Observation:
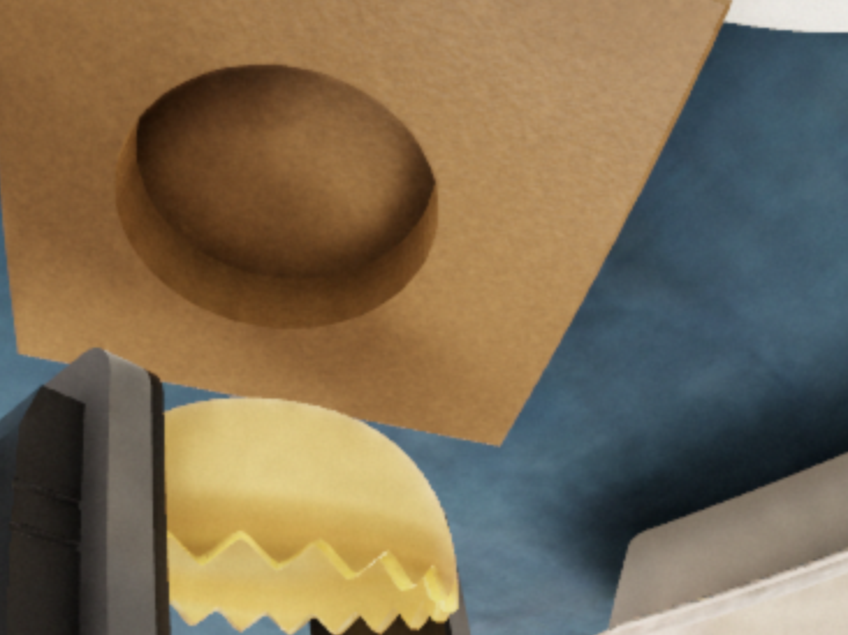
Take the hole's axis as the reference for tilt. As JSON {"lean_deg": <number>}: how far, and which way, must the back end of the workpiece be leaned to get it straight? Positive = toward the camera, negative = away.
{"lean_deg": 16.1}

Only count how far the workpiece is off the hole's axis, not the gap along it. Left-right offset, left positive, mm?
-5.0 mm

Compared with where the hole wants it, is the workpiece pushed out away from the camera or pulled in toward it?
Pushed out

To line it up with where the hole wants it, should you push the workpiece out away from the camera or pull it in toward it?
Pull in

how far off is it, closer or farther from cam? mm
farther, 6.0 mm

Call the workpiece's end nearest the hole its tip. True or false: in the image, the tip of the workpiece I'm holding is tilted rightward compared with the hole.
False

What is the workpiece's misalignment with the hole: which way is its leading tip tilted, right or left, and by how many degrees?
Left, 4.9 degrees

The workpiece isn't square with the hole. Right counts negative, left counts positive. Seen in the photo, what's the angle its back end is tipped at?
-4.9°
